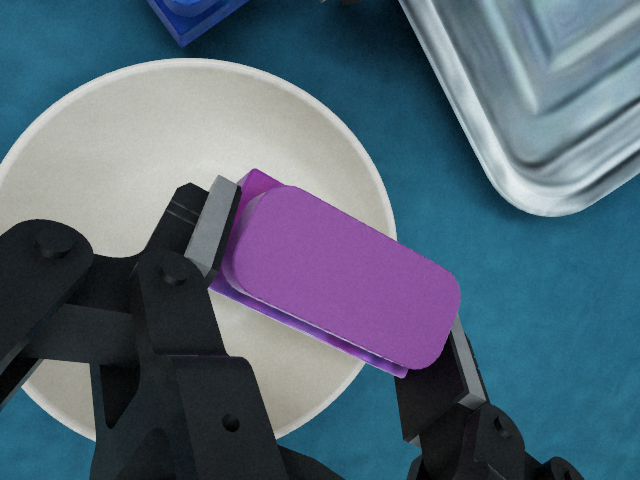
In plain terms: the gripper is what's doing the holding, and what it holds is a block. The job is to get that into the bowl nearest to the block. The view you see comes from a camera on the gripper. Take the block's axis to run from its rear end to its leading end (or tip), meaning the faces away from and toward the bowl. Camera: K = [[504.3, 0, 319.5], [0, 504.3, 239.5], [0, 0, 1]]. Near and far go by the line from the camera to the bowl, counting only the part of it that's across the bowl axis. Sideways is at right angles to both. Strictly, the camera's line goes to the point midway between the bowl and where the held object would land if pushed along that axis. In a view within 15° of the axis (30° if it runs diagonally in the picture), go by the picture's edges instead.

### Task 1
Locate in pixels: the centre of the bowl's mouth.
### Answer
(206,273)

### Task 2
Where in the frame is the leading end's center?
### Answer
(306,277)

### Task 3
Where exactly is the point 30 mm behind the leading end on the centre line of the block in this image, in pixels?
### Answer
(348,280)

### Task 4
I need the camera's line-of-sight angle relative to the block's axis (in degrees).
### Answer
20°

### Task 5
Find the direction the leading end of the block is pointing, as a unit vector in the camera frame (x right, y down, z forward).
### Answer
[-0.36, 0.04, 0.93]

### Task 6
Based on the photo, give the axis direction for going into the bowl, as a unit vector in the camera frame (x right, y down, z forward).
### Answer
[-0.24, -0.17, 0.96]

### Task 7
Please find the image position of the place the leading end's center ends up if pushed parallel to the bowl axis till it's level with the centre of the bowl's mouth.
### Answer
(302,272)

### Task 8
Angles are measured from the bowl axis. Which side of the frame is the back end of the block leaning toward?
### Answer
Right

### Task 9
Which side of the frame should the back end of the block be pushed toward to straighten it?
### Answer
Left

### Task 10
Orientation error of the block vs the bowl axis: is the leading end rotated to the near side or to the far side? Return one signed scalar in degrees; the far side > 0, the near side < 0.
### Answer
+8

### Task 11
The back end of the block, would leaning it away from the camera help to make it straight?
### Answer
Yes

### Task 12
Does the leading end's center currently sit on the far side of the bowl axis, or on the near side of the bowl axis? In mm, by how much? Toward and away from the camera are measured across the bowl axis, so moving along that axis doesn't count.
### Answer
far side, 13.1 mm

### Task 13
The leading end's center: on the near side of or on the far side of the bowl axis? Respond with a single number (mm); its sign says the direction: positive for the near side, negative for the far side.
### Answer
-13.1

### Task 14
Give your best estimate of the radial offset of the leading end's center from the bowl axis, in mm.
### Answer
28.4 mm
